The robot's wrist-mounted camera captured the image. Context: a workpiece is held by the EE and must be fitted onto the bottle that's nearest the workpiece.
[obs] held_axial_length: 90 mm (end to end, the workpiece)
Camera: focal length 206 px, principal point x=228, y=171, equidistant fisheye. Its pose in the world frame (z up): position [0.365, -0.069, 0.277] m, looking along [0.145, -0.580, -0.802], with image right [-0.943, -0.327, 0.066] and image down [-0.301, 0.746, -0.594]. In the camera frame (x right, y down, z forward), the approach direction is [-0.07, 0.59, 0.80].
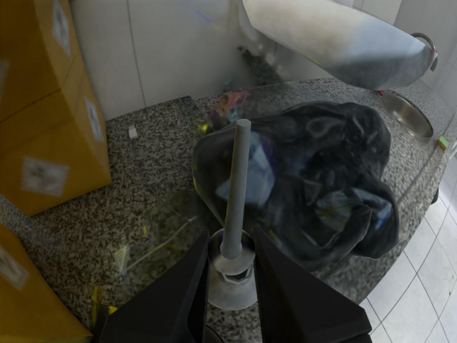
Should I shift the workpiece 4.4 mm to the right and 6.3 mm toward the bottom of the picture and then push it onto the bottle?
No. Swing the workpiece's top 5° to the right and 7° toward the top of the picture, pivoting on its lower end. Then make that move, and guide it straight on.
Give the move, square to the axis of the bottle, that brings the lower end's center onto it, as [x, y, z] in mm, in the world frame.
[-6.2, 4.6, 0.0]
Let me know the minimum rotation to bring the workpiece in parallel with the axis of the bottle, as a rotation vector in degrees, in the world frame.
[8, -3, 0]
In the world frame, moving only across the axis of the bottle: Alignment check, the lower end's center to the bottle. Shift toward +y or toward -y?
+y
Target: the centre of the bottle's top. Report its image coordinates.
x=237, y=266
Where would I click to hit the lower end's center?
x=231, y=254
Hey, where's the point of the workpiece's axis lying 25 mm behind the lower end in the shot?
x=231, y=248
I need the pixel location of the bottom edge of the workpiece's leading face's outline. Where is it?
x=231, y=275
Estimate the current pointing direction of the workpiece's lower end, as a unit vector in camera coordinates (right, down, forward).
[0.02, 0.50, 0.87]
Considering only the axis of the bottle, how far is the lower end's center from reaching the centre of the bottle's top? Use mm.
Unclear when looking along the axis: about 0 to 14 mm. A look from the side would settle it.
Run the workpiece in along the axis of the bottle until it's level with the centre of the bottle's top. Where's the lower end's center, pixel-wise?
x=230, y=257
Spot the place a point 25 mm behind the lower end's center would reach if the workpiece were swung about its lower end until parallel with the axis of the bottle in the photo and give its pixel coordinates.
x=235, y=242
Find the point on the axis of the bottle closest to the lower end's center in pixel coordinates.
x=239, y=264
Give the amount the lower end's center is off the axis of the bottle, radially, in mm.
7.7
